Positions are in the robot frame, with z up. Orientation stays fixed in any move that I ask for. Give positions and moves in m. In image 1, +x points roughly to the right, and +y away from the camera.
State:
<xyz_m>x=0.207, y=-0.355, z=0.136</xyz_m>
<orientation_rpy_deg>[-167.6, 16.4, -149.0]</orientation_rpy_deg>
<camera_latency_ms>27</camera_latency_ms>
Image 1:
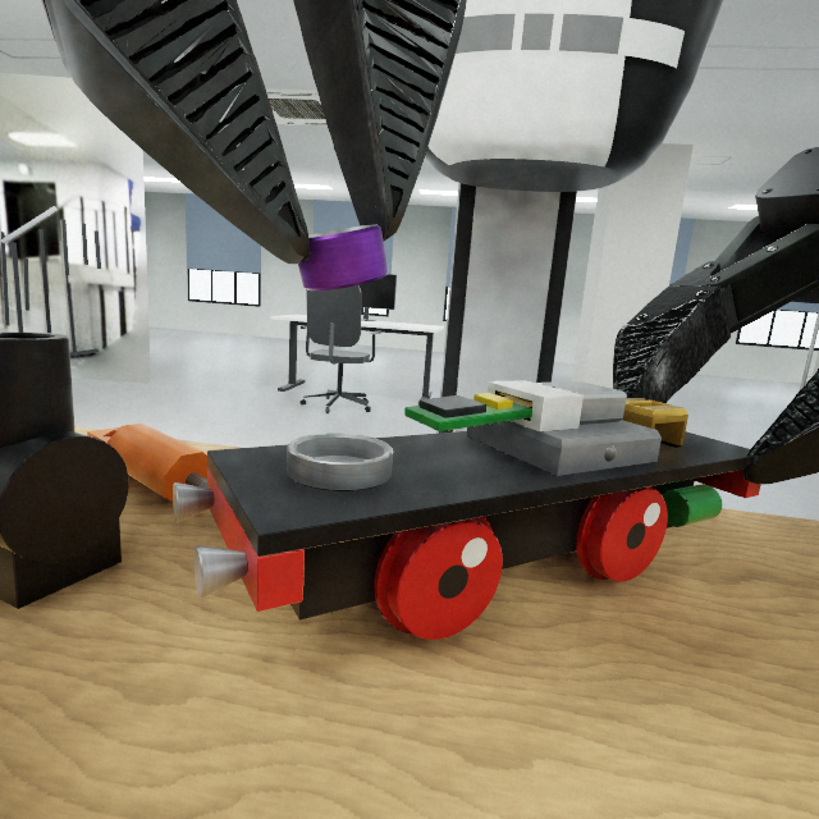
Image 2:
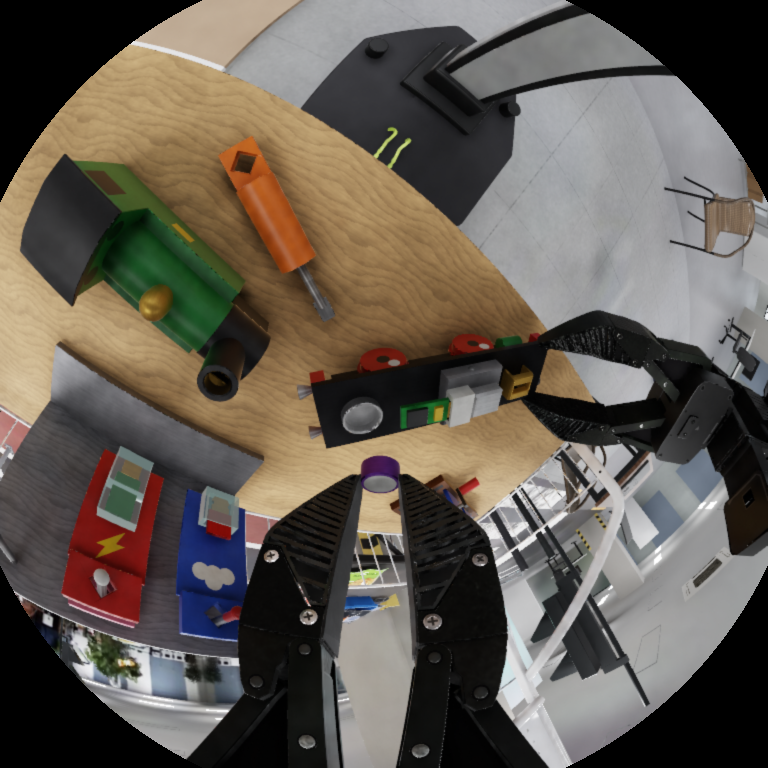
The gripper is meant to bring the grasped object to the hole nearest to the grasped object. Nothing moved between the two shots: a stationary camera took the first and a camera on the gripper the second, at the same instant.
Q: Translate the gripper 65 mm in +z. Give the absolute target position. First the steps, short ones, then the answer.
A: Now at x=0.207, y=-0.355, z=0.136
Move by x=0.000, y=0.000, z=0.065
x: 0.207 + 0.000 = 0.207
y: -0.355 + 0.000 = -0.355
z: 0.136 + 0.065 = 0.201
Answer: x=0.207, y=-0.355, z=0.201
